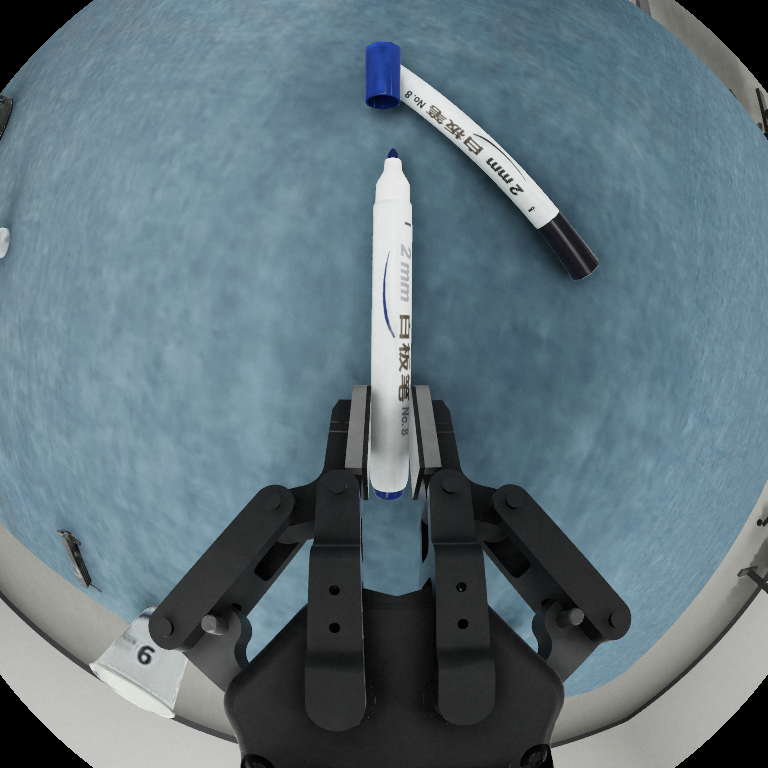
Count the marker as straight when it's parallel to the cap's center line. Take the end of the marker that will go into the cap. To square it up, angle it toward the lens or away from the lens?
Toward the lens

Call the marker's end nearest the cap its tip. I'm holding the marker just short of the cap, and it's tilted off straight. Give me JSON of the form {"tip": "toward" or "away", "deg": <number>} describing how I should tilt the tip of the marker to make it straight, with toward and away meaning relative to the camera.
{"tip": "toward", "deg": 10}

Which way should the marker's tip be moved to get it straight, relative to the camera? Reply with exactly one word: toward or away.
toward

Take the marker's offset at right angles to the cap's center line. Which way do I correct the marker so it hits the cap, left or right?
left

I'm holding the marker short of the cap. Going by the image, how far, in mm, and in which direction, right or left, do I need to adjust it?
4.2 mm, left

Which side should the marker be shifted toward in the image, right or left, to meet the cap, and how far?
Left, 4.2 mm

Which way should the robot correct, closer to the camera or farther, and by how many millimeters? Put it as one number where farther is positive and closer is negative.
+2.3 mm
